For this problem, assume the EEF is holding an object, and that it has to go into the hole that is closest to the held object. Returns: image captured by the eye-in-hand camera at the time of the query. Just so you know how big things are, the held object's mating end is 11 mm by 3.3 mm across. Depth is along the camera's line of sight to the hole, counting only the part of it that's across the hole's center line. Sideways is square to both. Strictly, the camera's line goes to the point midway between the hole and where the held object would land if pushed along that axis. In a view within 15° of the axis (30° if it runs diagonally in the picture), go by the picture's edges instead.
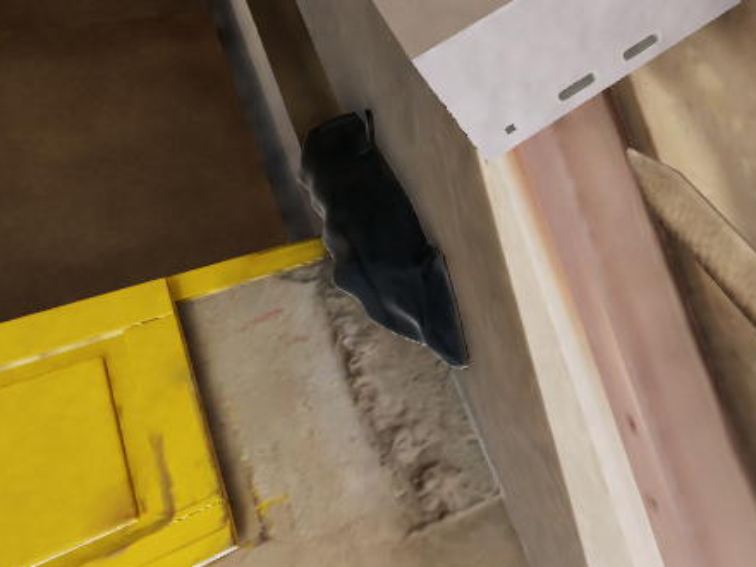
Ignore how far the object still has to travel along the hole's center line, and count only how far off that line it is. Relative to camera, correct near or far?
Far
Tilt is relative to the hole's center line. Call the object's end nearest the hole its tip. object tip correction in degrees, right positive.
2
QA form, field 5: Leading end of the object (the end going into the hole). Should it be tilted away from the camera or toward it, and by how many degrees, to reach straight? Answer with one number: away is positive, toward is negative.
3°
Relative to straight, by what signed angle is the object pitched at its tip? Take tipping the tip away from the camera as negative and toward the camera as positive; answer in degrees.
+3°
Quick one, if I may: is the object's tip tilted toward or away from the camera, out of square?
Toward
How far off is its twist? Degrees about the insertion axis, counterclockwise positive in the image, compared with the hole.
+11
